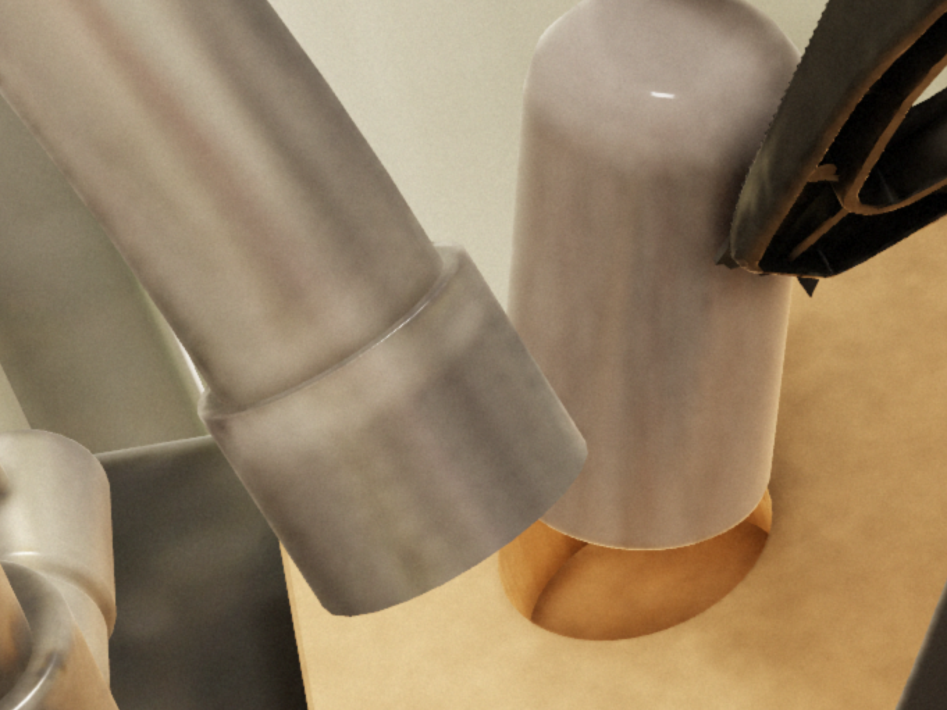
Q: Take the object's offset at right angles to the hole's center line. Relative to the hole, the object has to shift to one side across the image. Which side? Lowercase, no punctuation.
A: left
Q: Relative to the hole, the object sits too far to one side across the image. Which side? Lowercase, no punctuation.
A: right
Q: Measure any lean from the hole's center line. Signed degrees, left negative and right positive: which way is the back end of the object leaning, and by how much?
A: +20°
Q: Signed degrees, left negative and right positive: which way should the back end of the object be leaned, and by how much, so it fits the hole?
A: -20°
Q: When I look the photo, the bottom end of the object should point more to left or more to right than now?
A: right
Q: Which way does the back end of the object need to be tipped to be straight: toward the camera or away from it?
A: The back end needs to be tipped toward the camera.
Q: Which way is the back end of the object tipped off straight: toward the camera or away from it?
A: The back end is tipped away from the camera.
